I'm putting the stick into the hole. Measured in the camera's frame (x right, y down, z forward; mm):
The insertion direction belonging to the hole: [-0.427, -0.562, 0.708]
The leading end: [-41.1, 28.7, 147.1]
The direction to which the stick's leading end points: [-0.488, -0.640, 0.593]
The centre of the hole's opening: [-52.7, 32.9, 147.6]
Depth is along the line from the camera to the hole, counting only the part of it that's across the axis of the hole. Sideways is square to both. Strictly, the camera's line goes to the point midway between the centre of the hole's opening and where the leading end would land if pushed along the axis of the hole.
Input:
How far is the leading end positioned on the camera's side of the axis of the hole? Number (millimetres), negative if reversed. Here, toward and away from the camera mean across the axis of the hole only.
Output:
+3.7

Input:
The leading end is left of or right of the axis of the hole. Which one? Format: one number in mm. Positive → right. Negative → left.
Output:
+11.4

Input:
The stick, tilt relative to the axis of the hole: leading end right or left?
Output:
Left

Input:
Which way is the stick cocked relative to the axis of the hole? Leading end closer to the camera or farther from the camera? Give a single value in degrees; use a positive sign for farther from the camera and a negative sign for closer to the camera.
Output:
-7.6
